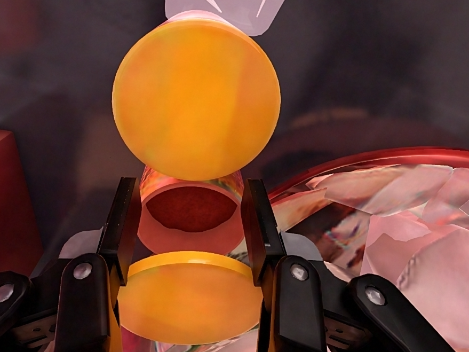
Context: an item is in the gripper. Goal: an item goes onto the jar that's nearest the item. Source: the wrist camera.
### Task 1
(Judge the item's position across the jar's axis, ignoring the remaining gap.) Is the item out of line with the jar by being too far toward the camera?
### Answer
No
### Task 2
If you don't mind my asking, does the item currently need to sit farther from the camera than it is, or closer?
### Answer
closer
